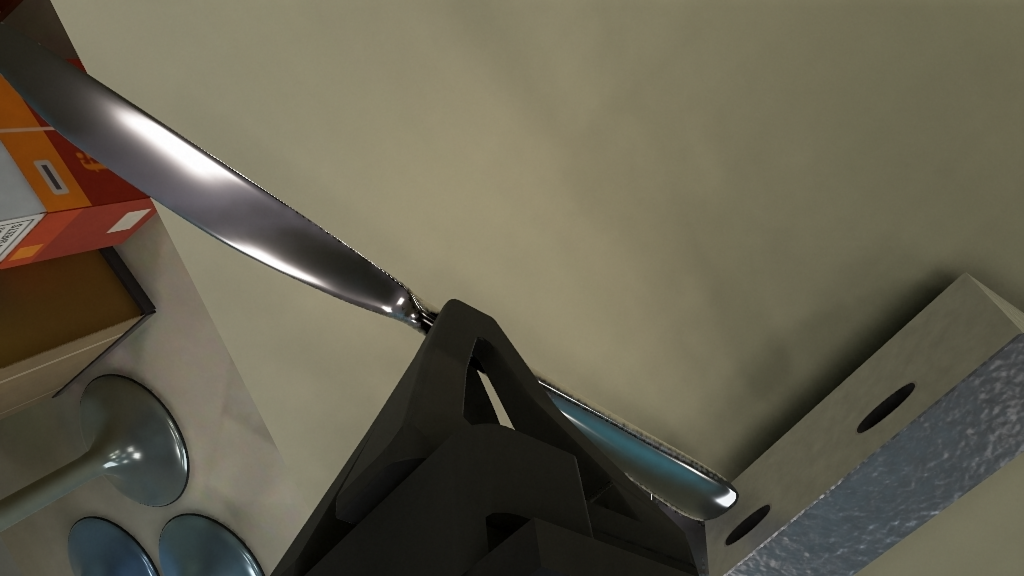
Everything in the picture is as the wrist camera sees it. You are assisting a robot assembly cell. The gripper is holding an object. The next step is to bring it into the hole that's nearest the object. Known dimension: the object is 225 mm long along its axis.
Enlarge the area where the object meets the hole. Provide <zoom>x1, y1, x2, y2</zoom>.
<zoom>530, 266, 840, 576</zoom>
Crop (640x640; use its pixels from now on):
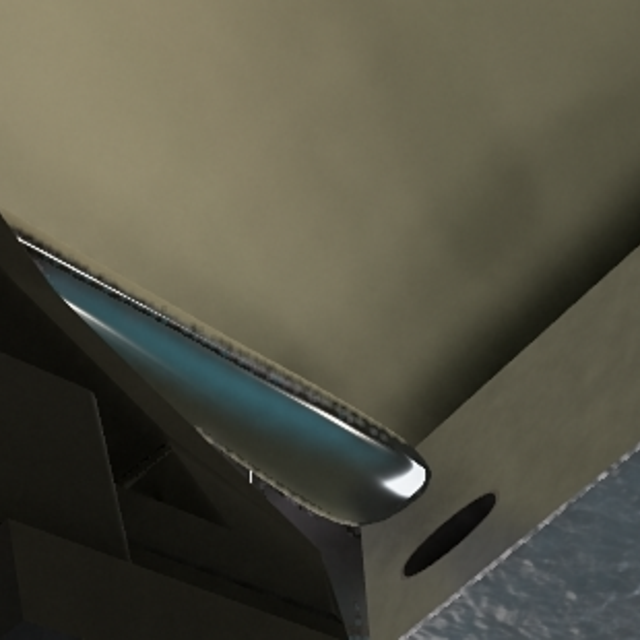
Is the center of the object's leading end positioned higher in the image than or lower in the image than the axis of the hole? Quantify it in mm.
Higher, 0.2 mm
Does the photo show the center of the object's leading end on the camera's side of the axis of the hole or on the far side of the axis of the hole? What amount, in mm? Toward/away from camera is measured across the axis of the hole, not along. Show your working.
Leading end at (402, 504), hole at (448, 535)
Gap along the axis ≈ 5.3 mm
Pushed straight in, it lands at (431, 523)
Its miss has a component of 20.6 px away from the camera
Scale that way ≈ 3.72 px/mm
Offset = 20.6 / 3.72 = 5.5 mm
Answer: Far side, 5.5 mm
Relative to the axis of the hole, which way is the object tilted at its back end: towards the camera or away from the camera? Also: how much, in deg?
Towards, 12°
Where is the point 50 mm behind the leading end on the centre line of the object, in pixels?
(148, 342)
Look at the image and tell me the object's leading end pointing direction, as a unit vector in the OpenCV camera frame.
[0.79, 0.54, 0.30]
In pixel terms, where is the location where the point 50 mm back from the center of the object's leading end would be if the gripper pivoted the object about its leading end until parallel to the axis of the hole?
(122, 326)
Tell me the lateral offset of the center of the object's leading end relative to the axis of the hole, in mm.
5.5 mm
